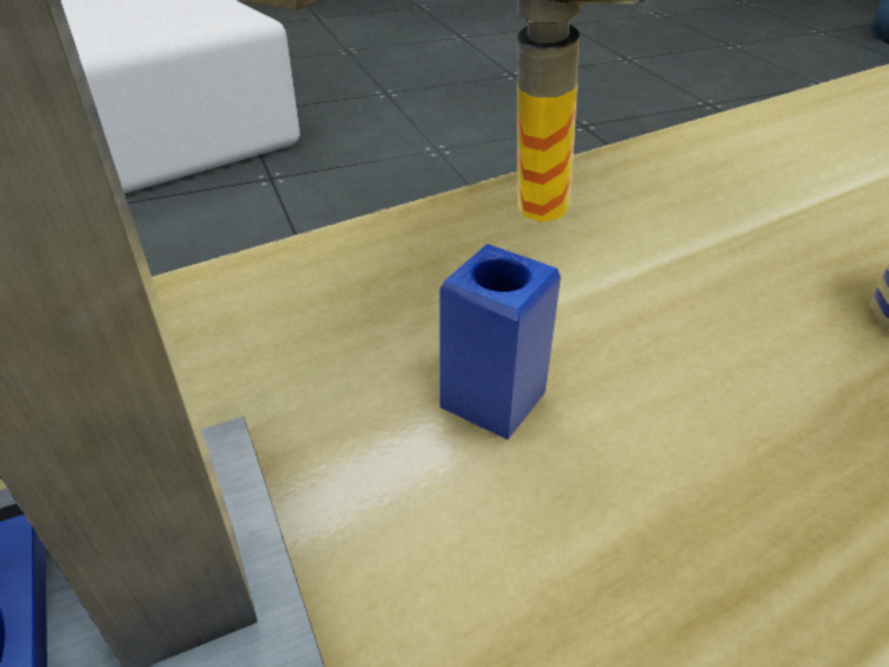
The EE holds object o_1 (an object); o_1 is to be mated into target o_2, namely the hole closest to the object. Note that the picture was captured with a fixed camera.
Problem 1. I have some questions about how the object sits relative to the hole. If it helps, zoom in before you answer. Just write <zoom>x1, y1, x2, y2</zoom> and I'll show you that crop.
<zoom>340, 20, 740, 420</zoom>
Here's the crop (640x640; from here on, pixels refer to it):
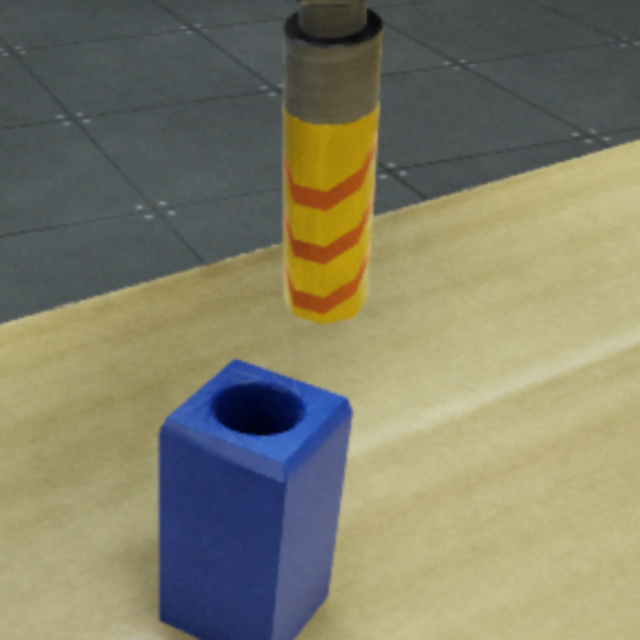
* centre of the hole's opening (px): (258, 406)
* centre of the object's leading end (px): (325, 300)
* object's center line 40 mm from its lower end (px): (332, 33)
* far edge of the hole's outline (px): (261, 382)
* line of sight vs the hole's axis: 56°
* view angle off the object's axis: 53°
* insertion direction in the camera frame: [0.00, 0.77, 0.64]
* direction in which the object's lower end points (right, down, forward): [0.08, 0.68, 0.73]
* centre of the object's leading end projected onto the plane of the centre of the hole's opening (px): (312, 424)

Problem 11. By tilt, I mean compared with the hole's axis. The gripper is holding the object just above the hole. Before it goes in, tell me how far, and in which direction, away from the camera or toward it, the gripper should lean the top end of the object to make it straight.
8 degrees, away from the camera

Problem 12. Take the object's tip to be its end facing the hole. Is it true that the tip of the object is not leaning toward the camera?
Yes

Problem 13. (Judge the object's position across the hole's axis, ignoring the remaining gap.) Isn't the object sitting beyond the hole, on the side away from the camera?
No

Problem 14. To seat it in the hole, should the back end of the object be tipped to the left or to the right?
right

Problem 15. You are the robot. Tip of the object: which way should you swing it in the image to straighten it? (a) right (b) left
b

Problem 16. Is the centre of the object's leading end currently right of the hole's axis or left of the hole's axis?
right
